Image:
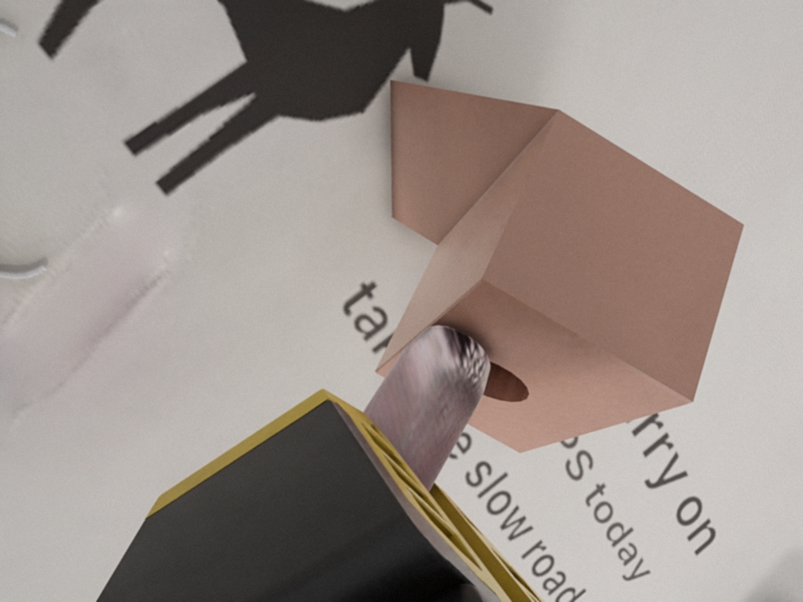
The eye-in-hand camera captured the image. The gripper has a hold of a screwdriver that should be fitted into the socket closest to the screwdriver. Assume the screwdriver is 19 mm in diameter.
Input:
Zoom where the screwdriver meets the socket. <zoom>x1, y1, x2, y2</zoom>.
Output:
<zoom>240, 170, 570, 500</zoom>
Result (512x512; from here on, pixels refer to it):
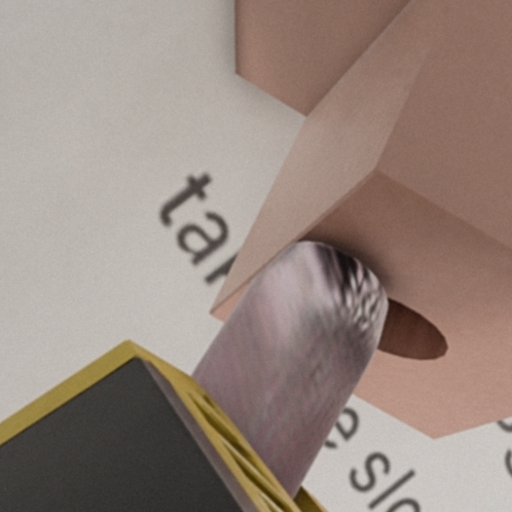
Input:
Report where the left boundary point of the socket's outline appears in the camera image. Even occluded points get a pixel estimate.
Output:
(316, 295)
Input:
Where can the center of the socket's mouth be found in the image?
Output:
(381, 324)
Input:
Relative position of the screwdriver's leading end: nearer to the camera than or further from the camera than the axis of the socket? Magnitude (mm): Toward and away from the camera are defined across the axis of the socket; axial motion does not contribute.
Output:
12.1 mm nearer
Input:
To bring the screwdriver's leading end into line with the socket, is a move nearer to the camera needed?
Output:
no
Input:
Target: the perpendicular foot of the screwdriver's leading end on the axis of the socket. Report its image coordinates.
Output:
(380, 325)
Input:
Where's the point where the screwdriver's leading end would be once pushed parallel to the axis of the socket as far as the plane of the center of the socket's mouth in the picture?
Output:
(340, 270)
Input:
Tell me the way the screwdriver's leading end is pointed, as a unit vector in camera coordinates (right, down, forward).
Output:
[0.49, -0.73, 0.47]
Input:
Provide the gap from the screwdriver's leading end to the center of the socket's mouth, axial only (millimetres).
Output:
0.1
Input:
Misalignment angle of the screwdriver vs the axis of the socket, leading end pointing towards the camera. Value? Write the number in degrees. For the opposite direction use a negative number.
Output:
-5
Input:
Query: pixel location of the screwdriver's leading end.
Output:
(340, 271)
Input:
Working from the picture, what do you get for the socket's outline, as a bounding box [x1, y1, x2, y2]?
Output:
[316, 286, 447, 360]
